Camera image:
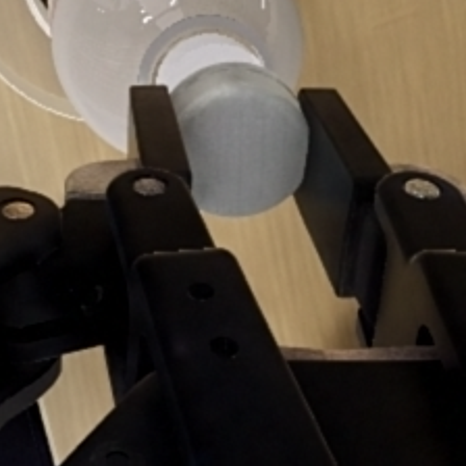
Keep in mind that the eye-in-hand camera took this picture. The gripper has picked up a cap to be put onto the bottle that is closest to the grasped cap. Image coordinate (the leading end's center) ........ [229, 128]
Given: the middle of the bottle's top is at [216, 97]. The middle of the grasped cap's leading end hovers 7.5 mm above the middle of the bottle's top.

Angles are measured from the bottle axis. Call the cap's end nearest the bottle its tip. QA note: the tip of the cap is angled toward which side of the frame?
Right
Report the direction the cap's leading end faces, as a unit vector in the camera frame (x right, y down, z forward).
[-0.02, -0.37, 0.93]
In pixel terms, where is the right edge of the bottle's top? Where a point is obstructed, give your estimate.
[271, 96]
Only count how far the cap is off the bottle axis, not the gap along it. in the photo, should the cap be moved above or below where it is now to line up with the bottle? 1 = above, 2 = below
1
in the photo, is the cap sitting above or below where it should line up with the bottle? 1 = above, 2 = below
2
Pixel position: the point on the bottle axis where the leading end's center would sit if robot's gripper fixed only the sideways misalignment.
[224, 109]
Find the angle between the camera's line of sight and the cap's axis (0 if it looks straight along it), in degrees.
28°
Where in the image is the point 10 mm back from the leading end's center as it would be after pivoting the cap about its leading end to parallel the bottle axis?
[241, 146]
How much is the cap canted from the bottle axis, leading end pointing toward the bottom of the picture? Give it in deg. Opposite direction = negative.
-8
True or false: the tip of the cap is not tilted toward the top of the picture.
False
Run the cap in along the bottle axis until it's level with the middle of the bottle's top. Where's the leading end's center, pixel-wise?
[221, 116]
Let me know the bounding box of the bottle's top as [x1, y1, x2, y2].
[162, 43, 270, 149]
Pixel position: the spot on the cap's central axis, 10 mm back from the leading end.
[238, 152]
